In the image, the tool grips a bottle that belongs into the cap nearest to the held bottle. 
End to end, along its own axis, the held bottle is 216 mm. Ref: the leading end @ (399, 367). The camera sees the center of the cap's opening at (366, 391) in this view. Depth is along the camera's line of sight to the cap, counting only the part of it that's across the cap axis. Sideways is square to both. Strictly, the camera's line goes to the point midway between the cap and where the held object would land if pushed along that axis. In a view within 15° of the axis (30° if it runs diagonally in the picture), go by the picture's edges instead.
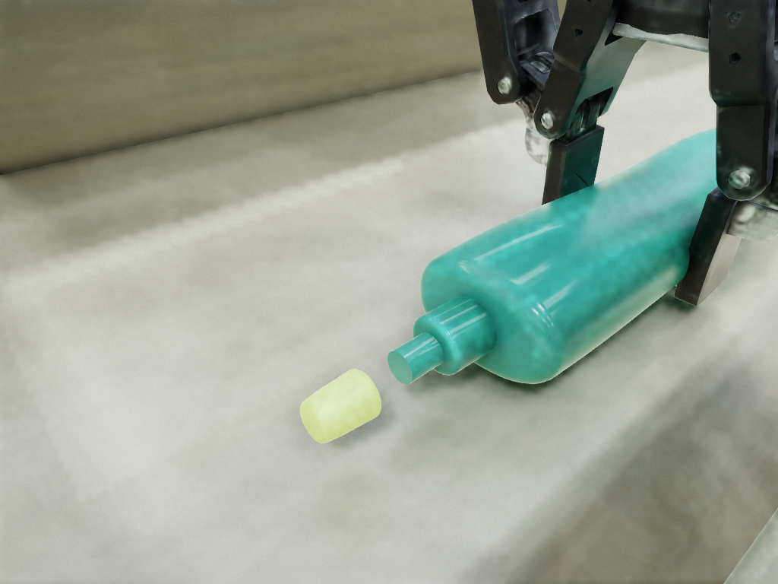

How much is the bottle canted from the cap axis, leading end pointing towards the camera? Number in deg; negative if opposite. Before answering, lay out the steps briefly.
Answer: Leading end at (399, 367)
50 mm back along its center line: (532, 287)
If it were straight, that would be at (532, 291)
The difference has a component of 2.4 px closer to the camera
At about 2.65 px/mm, that's 2.4 / 2.65 = 0.9 mm
Its tail end leans asin(0.9 / 50) = 1° that way, so its leading end points farther from the camera
Answer: -1
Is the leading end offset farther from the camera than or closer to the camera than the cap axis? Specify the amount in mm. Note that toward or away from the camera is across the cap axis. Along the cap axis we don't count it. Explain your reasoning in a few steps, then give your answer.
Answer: Leading end at (399, 367), cap at (366, 391)
Gap along the axis ≈ 9.8 mm
Pushed straight in, it lands at (366, 386)
Its miss has a component of 3.1 px closer to the camera
Scale that way ≈ 2.07 px/mm
Offset = 3.1 / 2.07 = 1.5 mm
Answer: Closer, 1.5 mm
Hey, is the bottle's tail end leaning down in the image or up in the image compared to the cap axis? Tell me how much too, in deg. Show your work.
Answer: Leading end at (399, 367)
50 mm back along its center line: (532, 287)
If it were straight, that would be at (532, 291)
The difference has a component of 2.9 px up in the image
At about 3.61 px/mm, that's 2.9 / 3.61 = 0.8 mm
Its tail end leans asin(0.8 / 50) = 1° that way, so its leading end points down in the image
Answer: Up, 1 deg
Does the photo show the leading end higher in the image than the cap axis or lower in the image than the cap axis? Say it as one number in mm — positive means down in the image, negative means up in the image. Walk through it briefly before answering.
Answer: Leading end at (399, 367), cap at (366, 391)
Gap along the axis ≈ 9.8 mm
Pushed straight in, it lands at (366, 386)
Its miss has a component of 3.8 px up in the image
Scale that way ≈ 4.53 px/mm
Offset = 3.8 / 4.53 = 0.8 mm
Answer: -0.8
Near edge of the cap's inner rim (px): (375, 386)
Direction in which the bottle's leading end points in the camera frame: [-0.75, 0.37, -0.54]
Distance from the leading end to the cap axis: 1.7 mm
